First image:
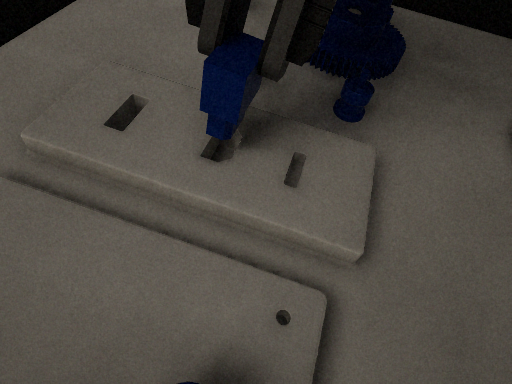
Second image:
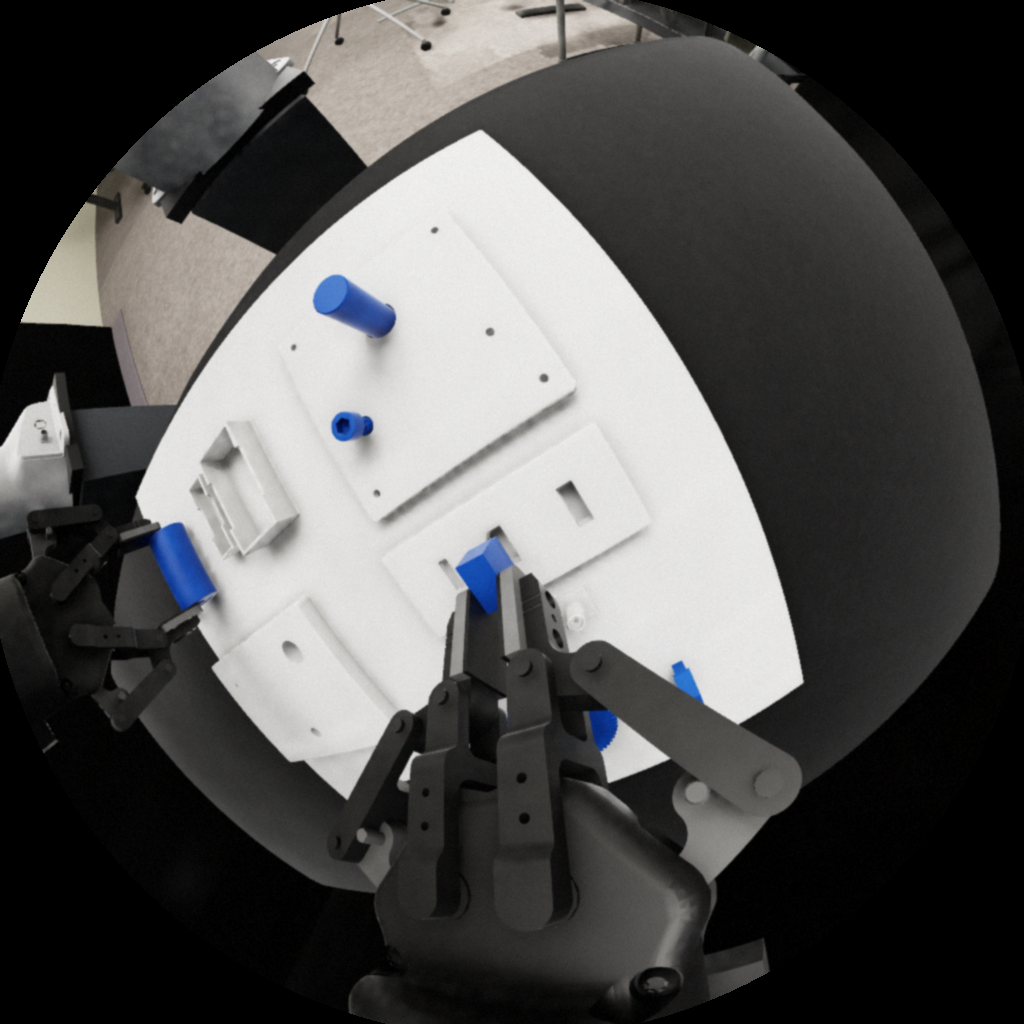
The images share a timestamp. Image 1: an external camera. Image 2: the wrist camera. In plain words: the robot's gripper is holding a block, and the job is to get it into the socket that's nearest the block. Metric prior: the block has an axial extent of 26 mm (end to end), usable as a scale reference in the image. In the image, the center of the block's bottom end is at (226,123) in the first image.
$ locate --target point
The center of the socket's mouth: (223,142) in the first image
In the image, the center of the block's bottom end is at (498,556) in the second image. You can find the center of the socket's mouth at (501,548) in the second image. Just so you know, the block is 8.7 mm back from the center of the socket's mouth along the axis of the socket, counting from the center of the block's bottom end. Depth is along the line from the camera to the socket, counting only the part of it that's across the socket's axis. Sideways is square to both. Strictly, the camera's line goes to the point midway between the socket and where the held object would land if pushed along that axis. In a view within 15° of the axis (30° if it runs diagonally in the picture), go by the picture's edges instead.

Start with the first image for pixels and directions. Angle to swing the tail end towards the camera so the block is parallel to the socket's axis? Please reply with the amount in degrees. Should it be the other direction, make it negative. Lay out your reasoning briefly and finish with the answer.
If it were straight, the block would be seen about 48° from end-on
It's seen about 49° from end-on
Its tail end leans 49 - 48 = 1° away from the camera, so its leading end points towards the camera
=> 1
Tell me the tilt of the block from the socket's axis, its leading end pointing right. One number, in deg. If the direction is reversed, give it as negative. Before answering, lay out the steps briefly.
Leading end at (226,123)
20 mm back along its center line: (236,71)
If it were straight, that would be at (231,70)
The difference has a component of 4.8 px right
At about 3.47 px/mm, that's 4.8 / 3.47 = 1.4 mm
Its tail end leans asin(1.4 / 20) = 4° that way, so its leading end points left
=> -4
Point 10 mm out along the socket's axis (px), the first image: (225,121)
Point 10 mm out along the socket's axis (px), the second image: (498,556)
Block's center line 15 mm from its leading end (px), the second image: (491,572)
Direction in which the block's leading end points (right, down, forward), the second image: [0.15, -0.27, 0.95]
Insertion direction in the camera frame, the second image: [0.12, -0.21, 0.97]
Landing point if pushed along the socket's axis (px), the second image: (501,550)
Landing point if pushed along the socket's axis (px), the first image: (225,141)
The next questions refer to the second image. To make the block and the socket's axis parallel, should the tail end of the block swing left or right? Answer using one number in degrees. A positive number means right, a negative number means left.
0
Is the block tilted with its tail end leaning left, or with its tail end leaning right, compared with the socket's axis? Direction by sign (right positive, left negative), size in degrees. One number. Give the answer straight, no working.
0
